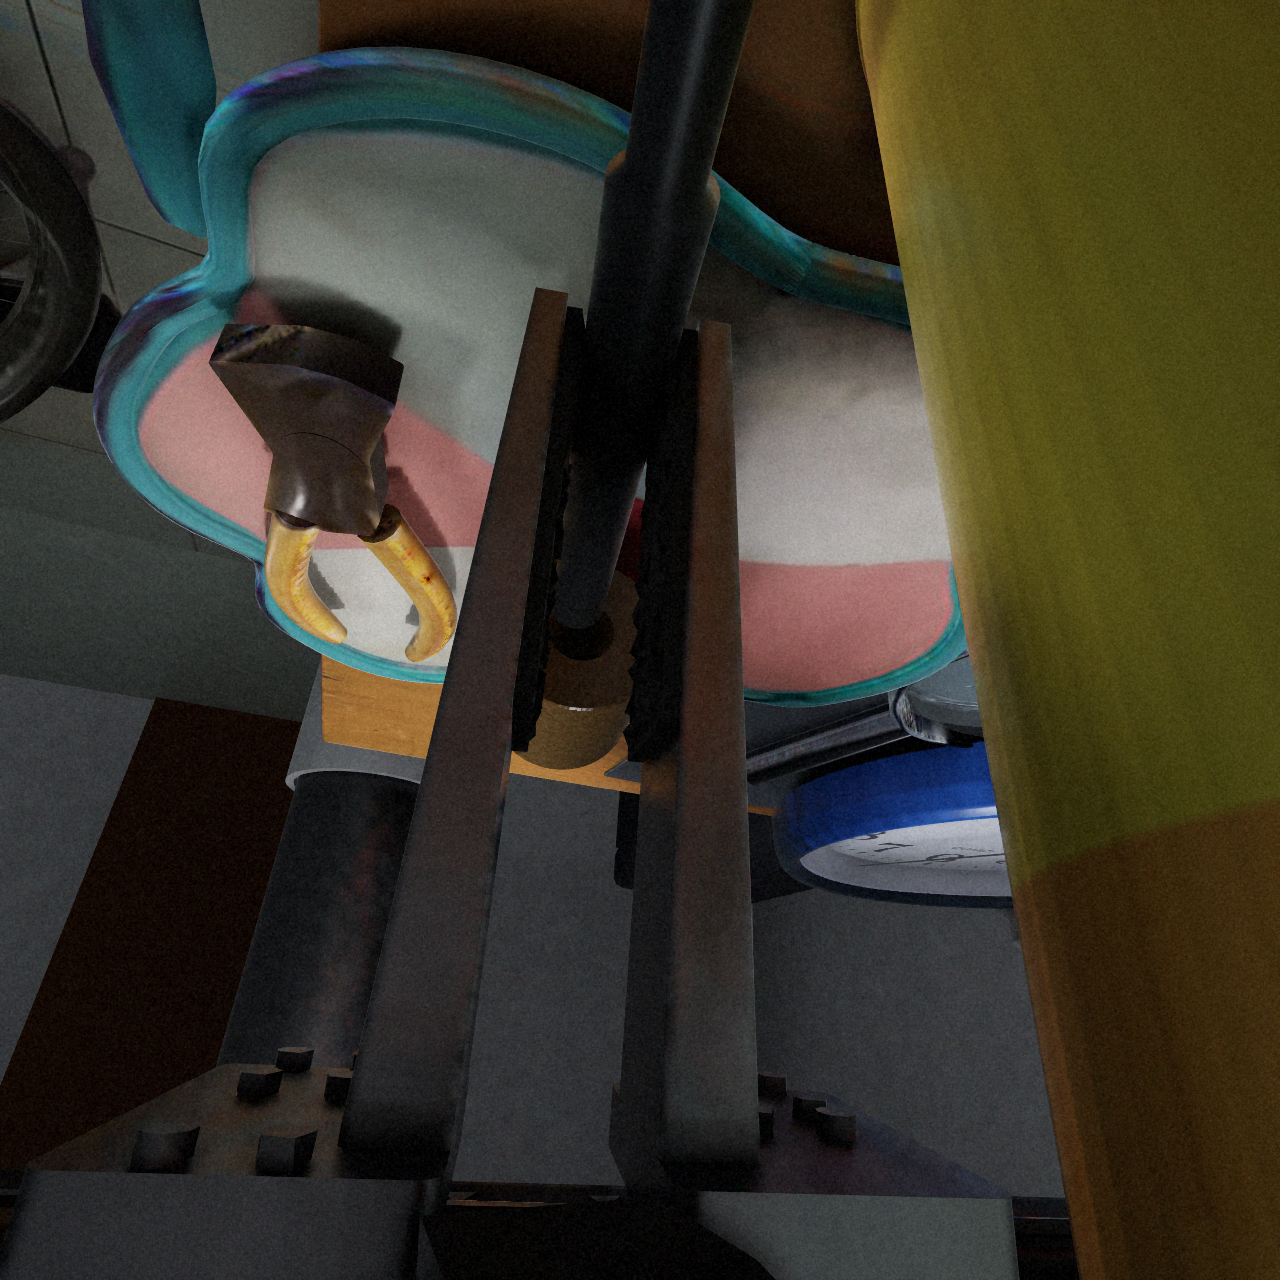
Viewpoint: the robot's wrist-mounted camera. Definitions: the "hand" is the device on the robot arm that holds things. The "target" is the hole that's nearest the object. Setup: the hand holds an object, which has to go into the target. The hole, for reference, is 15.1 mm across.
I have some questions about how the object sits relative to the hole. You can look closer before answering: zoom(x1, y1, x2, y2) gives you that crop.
zoom(480, 490, 690, 700)
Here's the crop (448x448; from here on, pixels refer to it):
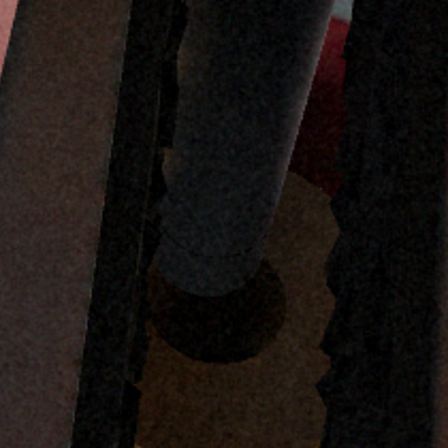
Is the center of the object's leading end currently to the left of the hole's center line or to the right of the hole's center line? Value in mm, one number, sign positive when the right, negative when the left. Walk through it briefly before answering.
Leading end at (206, 246), hole at (216, 299)
Gap along the axis ≈ 7.7 mm
Pushed straight in, it lands at (197, 282)
Its miss has a component of 23.2 px to the left
Scale that way ≈ 9.39 px/mm
Offset = 23.2 / 9.39 = 2.5 mm
Answer: -2.5
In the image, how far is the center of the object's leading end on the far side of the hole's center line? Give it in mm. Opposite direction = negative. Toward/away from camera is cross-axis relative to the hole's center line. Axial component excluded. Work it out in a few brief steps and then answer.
Leading end at (206, 246), hole at (216, 299)
Gap along the axis ≈ 7.7 mm
Pushed straight in, it lands at (197, 282)
Its miss has a component of 12.2 px further from the camera
Scale that way ≈ 8.19 px/mm
Offset = 12.2 / 8.19 = 1.5 mm
Answer: 1.5
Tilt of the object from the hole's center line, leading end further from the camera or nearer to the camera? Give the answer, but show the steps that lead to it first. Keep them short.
Leading end at (206, 246)
30 mm back along its center line: (237, 99)
If it were straight, that would be at (250, 74)
The difference has a component of 26.1 px nearer to the camera
At about 9.47 px/mm, that's 26.1 / 9.47 = 2.8 mm
Its back end leans asin(2.8 / 30) = 5° that way, so its leading end points further from the camera
Answer: further
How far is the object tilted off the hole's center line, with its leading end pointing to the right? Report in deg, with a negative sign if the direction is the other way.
1
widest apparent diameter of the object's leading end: 113 px
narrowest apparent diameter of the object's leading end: 101 px
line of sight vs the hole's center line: 29°
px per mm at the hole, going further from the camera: 8.2
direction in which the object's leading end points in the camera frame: [-0.17, 0.38, 0.91]
